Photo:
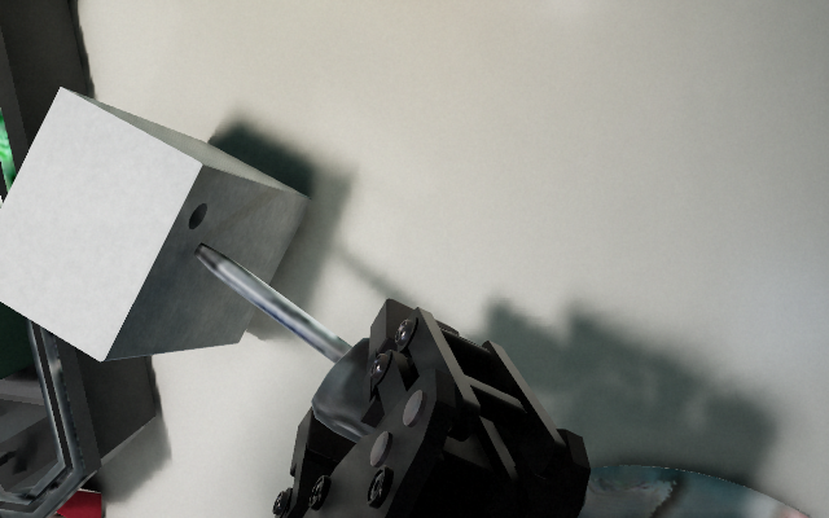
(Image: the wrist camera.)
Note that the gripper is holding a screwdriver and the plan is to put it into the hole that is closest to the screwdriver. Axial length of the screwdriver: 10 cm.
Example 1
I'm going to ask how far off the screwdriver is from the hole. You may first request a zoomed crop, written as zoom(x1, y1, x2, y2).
zoom(150, 170, 320, 340)
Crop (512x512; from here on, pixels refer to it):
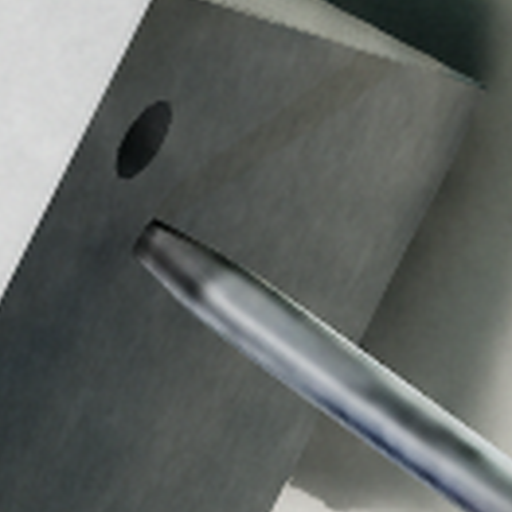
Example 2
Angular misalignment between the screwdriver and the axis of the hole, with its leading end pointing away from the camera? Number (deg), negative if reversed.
-6
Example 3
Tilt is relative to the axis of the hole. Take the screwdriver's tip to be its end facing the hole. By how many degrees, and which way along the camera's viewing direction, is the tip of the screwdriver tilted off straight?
6° toward the camera
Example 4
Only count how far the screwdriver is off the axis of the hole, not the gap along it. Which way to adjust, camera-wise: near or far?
Near.
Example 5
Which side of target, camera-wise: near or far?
Far.
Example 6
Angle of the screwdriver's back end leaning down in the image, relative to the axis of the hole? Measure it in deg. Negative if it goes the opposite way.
8
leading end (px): (142, 236)
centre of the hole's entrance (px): (143, 139)
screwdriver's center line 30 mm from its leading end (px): (466, 484)
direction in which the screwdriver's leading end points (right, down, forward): [-0.79, -0.60, 0.09]
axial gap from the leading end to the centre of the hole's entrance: 1.1 mm
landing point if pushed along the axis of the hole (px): (130, 229)
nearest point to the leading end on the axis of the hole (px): (156, 146)
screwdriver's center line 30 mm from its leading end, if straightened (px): (490, 430)
